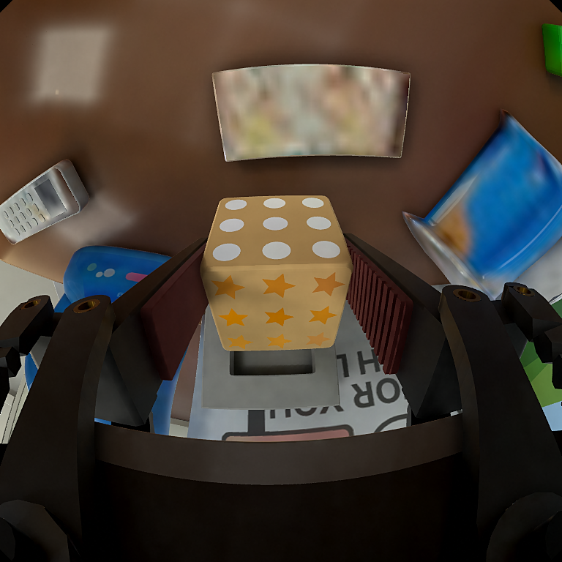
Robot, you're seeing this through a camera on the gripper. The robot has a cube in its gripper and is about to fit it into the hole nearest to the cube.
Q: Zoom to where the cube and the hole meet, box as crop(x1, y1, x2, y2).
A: crop(150, 220, 370, 440)
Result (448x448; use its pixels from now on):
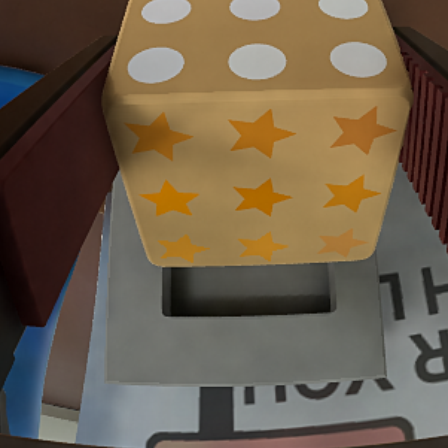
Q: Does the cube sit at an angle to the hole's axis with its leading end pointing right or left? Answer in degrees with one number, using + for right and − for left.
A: -2
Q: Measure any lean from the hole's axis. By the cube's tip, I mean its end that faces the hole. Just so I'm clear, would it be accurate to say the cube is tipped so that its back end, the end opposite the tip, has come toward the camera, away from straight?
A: No
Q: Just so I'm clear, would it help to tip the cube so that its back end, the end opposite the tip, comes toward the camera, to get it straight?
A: Yes
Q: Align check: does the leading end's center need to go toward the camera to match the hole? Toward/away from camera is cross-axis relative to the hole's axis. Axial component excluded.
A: yes
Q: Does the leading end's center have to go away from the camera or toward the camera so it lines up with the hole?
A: toward
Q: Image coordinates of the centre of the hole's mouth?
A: (246, 231)
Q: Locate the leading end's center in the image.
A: (258, 180)
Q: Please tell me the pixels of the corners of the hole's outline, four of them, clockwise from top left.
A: (165, 155), (325, 150), (337, 312), (161, 316)
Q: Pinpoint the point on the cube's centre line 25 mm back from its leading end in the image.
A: (256, 115)
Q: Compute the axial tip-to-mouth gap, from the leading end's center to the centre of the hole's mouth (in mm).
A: 35 mm
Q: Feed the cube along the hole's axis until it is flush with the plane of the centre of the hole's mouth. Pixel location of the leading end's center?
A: (259, 216)
